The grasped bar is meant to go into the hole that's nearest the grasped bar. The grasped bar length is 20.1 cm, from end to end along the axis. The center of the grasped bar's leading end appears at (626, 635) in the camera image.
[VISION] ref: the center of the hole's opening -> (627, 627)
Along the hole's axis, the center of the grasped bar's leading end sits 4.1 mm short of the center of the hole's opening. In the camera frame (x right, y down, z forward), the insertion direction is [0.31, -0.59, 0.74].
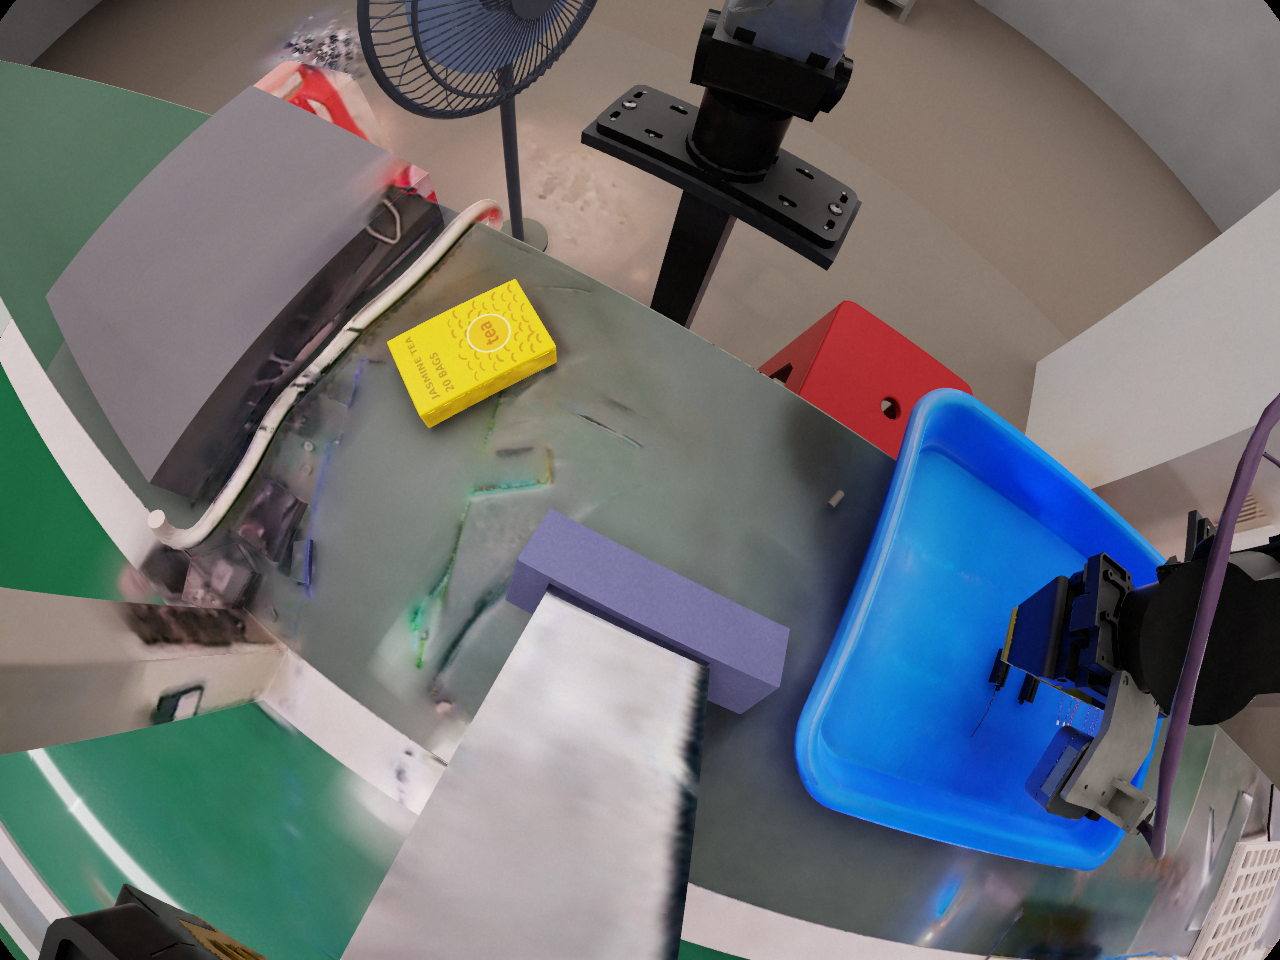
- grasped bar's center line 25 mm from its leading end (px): (615, 673)
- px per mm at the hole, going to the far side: 1.3
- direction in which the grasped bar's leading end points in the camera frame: [0.16, -0.35, 0.92]
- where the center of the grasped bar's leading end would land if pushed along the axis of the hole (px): (629, 628)
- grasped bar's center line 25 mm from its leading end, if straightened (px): (606, 683)
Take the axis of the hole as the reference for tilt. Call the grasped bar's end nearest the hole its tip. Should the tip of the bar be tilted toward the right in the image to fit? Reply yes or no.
yes
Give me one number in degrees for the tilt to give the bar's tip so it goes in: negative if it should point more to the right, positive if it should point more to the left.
-3.6°
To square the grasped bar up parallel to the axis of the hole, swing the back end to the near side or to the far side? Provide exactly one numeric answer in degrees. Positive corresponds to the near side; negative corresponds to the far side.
-19.4
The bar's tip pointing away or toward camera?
away
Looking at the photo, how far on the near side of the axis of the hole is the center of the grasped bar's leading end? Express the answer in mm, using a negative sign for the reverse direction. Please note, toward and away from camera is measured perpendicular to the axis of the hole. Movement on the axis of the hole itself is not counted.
-0.1
